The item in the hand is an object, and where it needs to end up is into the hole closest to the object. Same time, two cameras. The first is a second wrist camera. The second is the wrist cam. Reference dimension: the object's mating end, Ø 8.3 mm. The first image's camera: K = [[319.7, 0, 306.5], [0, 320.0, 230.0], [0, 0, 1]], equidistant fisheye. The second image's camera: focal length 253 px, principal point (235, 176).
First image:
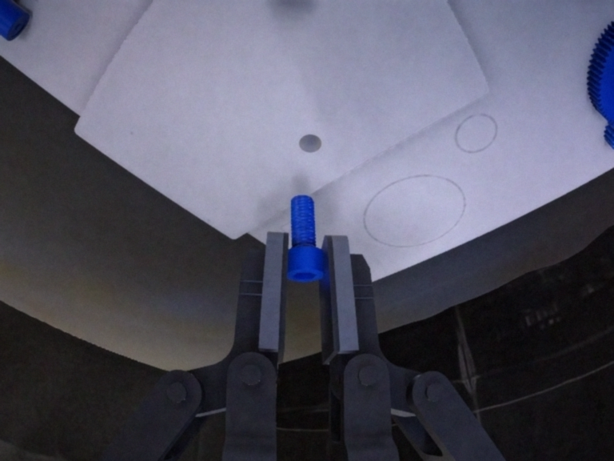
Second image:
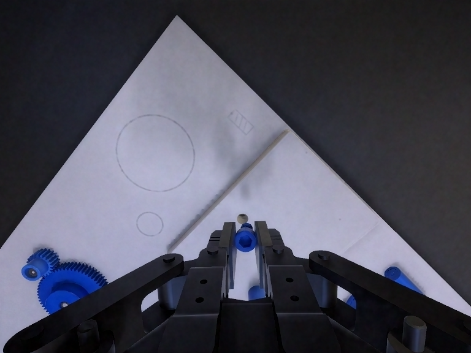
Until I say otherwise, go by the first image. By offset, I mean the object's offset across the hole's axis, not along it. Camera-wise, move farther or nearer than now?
Nearer

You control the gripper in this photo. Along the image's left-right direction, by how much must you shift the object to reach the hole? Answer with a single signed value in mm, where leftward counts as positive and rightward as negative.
-2.9 mm

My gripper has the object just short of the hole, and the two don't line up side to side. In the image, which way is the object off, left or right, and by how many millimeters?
Left, 2.9 mm

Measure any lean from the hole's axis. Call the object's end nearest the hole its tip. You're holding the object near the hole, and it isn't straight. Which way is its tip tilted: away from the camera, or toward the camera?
toward

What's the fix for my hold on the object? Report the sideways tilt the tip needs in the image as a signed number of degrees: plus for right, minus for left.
3°

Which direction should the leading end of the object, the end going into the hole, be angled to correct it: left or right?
right
